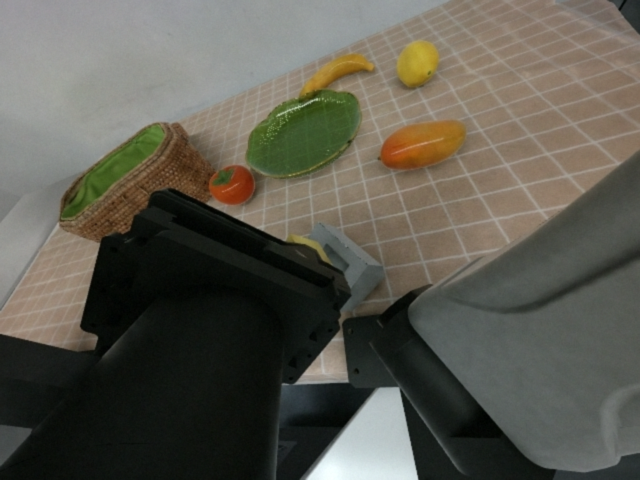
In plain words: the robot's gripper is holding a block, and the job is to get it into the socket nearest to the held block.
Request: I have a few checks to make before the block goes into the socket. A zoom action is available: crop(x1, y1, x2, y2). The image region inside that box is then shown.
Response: crop(290, 210, 390, 310)
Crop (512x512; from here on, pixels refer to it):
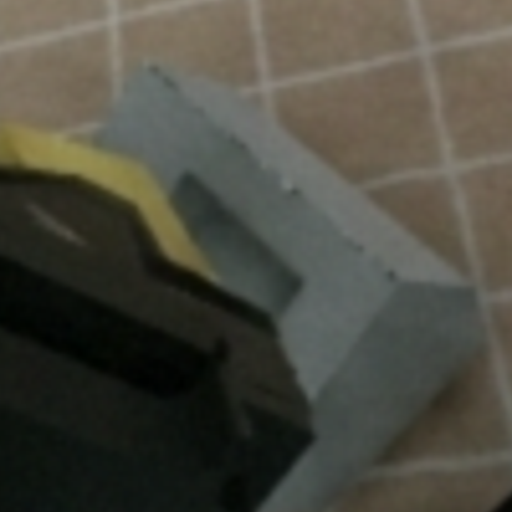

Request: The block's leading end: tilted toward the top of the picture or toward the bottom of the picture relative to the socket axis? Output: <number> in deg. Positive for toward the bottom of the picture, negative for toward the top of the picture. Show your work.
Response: Leading end at [128, 288]
10 mm back along its center line: [87, 276]
If it were straight, that would be at [93, 286]
The difference has a component of 9.3 px toward the top of the picture
At about 5.52 px/mm, that's 9.3 / 5.52 = 1.7 mm
Its back end leans asin(1.7 / 10) = 10° that way, so its leading end points toward the bottom of the picture
Answer: 10

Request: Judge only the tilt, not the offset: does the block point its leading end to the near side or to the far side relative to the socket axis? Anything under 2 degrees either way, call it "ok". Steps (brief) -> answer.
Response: If it were straight, the block would be seen about 40° from end-on
It's seen about 51° from end-on
Its back end leans 51 - 40 = 11° to the far side, so its leading end points to the near side
Answer: near side

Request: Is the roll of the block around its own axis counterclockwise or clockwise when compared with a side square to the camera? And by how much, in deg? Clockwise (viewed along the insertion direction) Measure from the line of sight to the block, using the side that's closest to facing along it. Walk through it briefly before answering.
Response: Across its leading end, its midline runs from [79, 355] to [180, 217]
Square to the camera, that would run from [103, 379] to [153, 198]
So it's rolled about 31° clockwise
Answer: clockwise, 31 degrees

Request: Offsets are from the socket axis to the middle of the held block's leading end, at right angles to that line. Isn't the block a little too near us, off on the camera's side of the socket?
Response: Yes

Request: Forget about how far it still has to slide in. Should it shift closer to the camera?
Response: No
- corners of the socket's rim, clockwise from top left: [187, 168], [309, 282], [204, 429], [97, 306]
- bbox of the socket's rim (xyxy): [97, 168, 309, 429]
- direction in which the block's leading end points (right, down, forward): [0.74, 0.29, 0.61]
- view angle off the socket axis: 36 degrees
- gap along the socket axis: 30.5 mm
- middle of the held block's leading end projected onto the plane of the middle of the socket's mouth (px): [220, 293]
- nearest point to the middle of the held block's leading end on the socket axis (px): [103, 290]
